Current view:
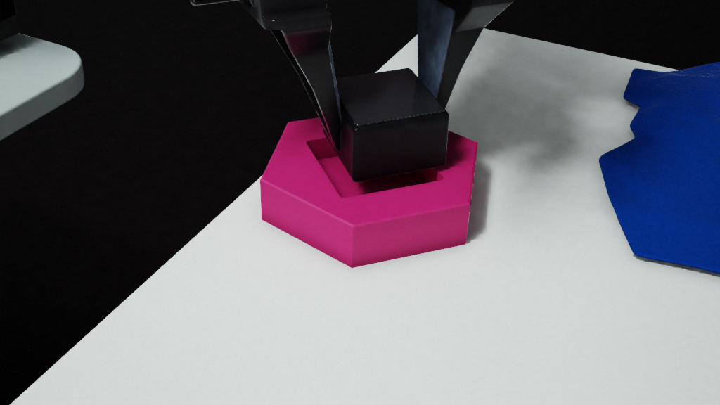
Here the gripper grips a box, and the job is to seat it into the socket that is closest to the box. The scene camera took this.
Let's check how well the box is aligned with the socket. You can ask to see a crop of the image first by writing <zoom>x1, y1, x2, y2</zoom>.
<zoom>240, 10, 510, 280</zoom>
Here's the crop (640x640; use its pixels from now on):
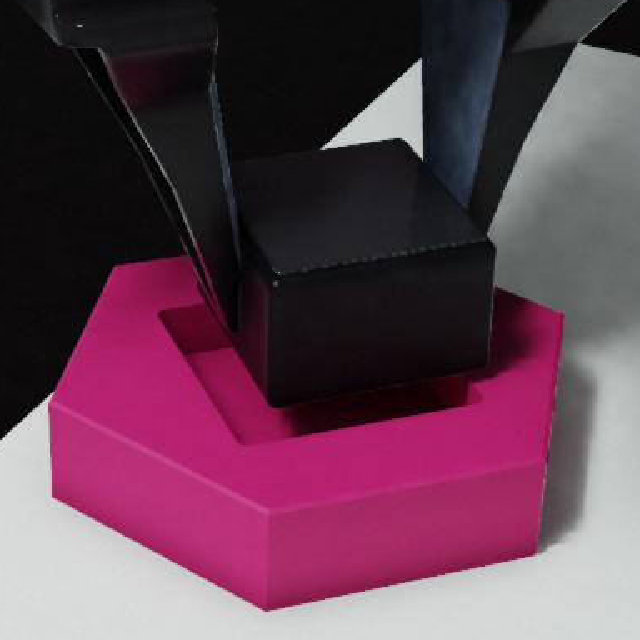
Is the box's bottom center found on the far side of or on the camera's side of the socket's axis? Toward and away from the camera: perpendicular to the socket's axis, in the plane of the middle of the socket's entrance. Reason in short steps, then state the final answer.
Bottom at (338, 330), socket at (316, 355)
Gap along the axis ≈ 2.0 mm
Pushed straight in, it lands at (338, 338)
Its miss has a component of 17.5 px away from the camera
Scale that way ≈ 2.47 px/mm
Offset = 17.5 / 2.47 = 7.1 mm
Final answer: far side
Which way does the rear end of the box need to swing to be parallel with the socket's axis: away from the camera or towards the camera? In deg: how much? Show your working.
Bottom at (338, 330)
30 mm back along its center line: (342, 205)
If it were straight, that would be at (344, 204)
The difference has a component of 1.3 px towards the camera
At about 2.29 px/mm, that's 1.3 / 2.29 = 0.6 mm
Its rear end leans asin(0.6 / 30) = 1° that way, so its bottom points away from the camera
Final answer: away, 1°
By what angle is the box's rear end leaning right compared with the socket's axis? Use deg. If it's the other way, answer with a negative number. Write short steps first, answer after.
Bottom at (338, 330)
30 mm back along its center line: (342, 205)
If it were straight, that would be at (344, 204)
The difference has a component of 2.0 px left
At about 4.92 px/mm, that's 2.0 / 4.92 = 0.4 mm
Its rear end leans asin(0.4 / 30) = 1° that way, so its bottom points right
Final answer: -1
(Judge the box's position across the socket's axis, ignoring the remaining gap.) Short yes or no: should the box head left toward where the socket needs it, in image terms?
Yes
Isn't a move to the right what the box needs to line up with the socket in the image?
No
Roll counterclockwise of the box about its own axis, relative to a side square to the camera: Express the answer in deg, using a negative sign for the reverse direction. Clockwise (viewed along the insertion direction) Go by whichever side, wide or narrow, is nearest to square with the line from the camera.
21
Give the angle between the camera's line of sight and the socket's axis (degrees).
59°
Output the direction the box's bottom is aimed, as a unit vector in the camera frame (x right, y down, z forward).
[-0.01, 0.82, 0.58]
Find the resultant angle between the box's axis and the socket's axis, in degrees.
1°
